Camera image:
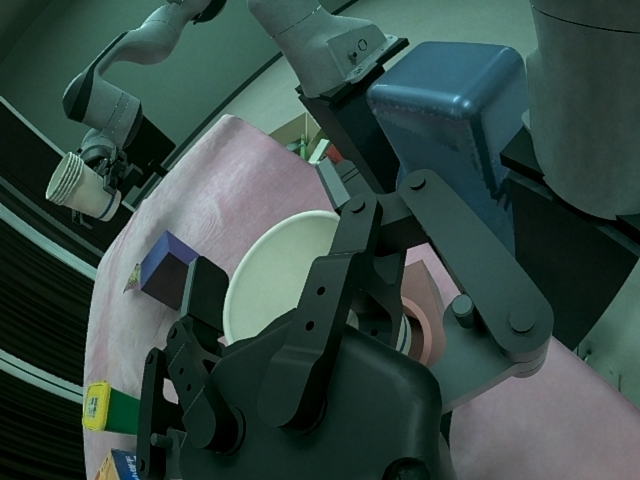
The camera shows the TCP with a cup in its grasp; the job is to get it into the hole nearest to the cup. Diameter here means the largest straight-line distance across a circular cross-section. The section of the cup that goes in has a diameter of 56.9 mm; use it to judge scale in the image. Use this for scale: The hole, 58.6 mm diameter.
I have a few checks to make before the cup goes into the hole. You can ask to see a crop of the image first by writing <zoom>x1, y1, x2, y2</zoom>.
<zoom>260, 260, 480, 480</zoom>
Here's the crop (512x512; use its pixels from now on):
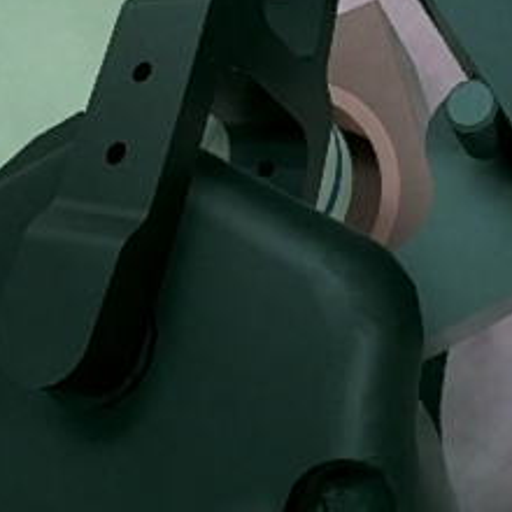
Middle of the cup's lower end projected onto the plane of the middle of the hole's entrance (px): (266, 194)
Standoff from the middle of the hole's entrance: 5.2 mm
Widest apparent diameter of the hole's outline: 219 px
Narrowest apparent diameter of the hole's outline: 191 px
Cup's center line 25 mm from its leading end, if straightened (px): (216, 161)
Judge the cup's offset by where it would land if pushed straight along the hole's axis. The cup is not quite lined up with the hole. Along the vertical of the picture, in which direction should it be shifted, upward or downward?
Downward
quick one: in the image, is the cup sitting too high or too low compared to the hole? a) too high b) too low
a
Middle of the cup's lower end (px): (258, 189)
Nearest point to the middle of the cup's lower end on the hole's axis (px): (267, 191)
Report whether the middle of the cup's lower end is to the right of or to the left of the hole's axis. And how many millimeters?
2.3 mm left
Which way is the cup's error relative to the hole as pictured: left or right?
Left
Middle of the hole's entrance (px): (274, 195)
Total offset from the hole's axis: 2.5 mm
